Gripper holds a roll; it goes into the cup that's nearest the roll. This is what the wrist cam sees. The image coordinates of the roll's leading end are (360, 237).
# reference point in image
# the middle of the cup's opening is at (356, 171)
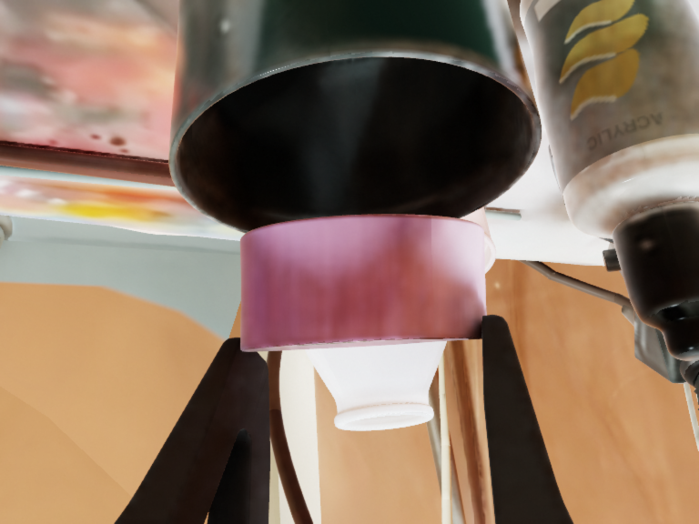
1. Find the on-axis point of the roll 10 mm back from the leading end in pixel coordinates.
(363, 294)
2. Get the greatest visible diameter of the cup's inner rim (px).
359
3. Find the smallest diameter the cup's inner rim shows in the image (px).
181
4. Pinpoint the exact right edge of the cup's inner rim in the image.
(532, 153)
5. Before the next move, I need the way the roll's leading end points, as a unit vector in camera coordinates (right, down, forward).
[-0.04, -0.99, 0.14]
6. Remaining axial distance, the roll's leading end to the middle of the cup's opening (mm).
11.8 mm
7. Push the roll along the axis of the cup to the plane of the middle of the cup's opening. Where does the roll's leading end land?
(355, 178)
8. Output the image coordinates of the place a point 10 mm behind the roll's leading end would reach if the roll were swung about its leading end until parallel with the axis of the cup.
(366, 290)
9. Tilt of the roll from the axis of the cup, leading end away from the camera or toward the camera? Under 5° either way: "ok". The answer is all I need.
toward
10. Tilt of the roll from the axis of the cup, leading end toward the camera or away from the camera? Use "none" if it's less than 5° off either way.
toward
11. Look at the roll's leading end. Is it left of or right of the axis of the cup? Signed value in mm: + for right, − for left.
-0.4
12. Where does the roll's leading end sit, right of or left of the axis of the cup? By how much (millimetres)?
0.4 mm left
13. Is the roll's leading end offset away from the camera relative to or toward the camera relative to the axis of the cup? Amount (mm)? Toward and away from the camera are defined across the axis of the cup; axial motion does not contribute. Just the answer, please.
2.5 mm away
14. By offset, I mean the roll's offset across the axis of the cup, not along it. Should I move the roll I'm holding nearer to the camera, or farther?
I should move it nearer.
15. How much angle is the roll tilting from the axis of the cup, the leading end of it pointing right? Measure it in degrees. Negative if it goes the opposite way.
3
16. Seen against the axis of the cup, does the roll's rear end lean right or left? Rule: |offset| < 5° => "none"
none
